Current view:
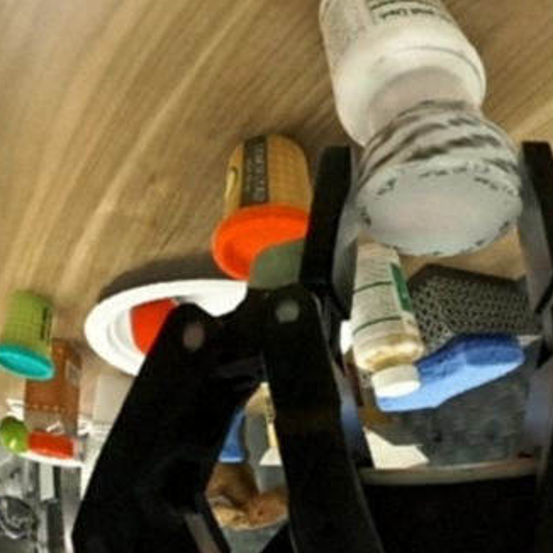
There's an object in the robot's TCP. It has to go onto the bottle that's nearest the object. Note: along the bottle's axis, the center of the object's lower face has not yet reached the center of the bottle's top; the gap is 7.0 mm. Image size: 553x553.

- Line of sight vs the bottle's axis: 47 deg
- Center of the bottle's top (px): (432, 144)
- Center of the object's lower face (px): (438, 162)
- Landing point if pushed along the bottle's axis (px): (431, 143)
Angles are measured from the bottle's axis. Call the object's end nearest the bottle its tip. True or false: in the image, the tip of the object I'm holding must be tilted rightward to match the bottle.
False
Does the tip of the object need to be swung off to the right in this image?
No.
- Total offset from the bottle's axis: 1 mm
